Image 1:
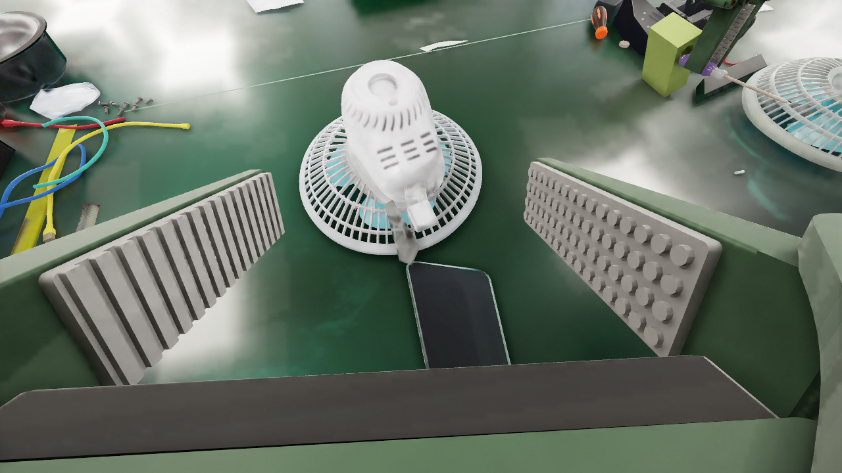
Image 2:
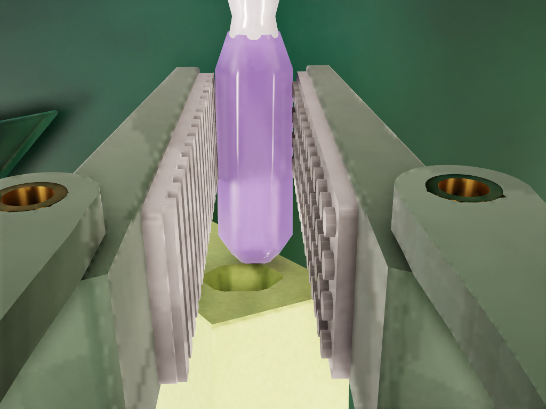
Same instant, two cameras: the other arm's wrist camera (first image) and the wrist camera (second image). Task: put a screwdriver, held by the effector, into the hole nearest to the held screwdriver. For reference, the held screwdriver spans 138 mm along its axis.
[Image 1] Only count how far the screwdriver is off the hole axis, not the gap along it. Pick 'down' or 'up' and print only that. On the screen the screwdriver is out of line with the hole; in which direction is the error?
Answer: down

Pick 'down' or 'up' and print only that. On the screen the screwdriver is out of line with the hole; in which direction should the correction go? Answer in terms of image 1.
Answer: up

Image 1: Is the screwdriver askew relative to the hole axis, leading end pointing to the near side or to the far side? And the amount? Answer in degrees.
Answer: Far side, 5 degrees

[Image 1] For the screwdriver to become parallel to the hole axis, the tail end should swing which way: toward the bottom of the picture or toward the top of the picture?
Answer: Down

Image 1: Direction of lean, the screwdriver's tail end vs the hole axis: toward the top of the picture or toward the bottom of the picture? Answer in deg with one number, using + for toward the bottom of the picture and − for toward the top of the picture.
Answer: -9

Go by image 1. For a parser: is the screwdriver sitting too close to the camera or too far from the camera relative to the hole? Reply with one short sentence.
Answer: It is too far from the camera.

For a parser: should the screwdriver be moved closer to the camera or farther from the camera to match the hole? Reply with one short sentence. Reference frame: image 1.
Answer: It should be moved closer to the camera.
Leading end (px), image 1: (682, 58)
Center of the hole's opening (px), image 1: (686, 51)
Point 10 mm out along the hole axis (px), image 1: (692, 55)
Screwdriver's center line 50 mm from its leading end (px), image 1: (715, 72)
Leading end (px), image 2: (255, 252)
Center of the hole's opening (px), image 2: (242, 276)
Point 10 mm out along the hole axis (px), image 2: (241, 231)
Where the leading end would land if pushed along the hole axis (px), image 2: (255, 264)
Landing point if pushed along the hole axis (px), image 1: (680, 57)
